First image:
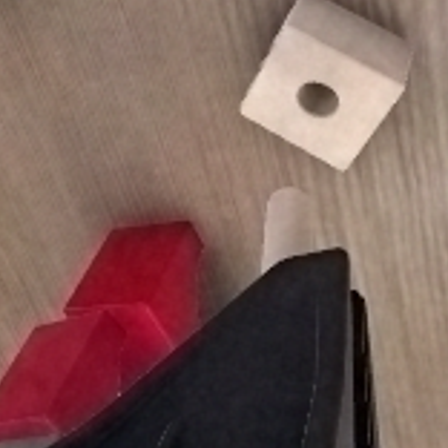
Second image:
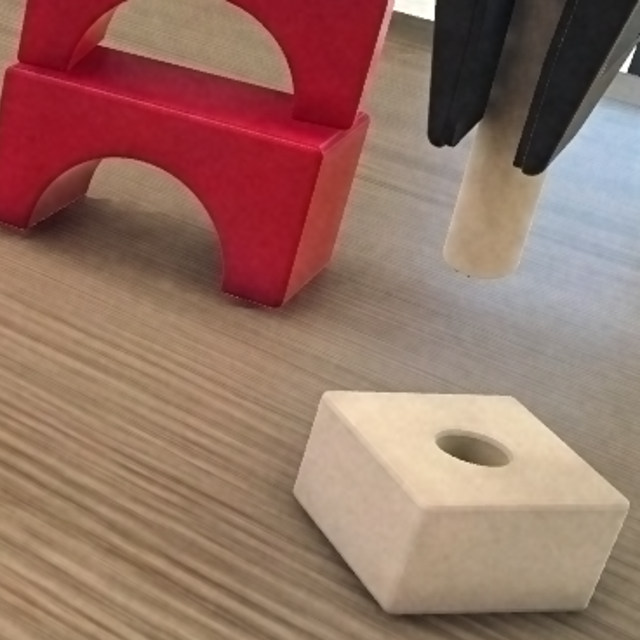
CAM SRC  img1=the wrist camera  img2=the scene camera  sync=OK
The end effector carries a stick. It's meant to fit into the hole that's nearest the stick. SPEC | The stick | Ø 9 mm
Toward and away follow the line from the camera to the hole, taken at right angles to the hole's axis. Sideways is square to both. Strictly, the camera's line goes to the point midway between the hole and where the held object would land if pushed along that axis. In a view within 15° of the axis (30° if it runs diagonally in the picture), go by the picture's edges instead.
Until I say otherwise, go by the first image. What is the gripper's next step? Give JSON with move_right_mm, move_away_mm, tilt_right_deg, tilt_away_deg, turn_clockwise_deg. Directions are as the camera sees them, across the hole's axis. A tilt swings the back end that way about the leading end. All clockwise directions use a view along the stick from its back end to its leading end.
{"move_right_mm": -2.1, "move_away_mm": -7.5, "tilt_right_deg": -12, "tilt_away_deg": 9, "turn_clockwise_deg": 0}
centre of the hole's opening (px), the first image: [317, 100]
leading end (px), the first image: [290, 204]
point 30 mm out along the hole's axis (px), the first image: [279, 202]
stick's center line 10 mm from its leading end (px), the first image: [288, 242]
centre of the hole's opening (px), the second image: [474, 445]
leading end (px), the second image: [479, 259]
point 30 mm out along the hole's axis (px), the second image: [552, 230]
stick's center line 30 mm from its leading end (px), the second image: [544, 42]
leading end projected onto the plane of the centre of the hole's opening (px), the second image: [424, 419]
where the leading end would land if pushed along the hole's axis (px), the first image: [317, 128]
